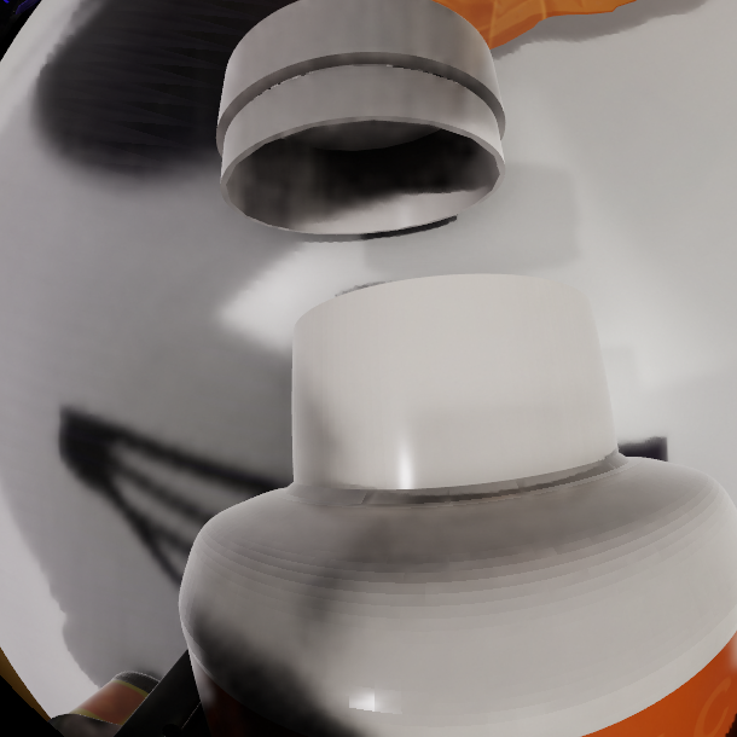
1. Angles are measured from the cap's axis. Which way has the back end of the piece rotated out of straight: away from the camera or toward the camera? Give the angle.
Toward the camera, 15°
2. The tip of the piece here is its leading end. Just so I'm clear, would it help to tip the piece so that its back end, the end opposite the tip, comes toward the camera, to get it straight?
No
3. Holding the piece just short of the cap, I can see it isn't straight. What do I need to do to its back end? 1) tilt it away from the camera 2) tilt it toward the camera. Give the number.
1
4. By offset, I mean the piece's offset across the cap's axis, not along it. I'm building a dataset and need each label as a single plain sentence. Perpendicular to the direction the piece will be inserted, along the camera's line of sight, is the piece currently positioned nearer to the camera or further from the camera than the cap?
It is positioned nearer to the camera.
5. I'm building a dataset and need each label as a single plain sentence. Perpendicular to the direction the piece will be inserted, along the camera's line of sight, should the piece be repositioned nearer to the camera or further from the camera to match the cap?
It should be repositioned further from the camera.
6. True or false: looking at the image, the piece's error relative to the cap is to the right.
True
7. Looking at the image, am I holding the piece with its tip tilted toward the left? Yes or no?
No
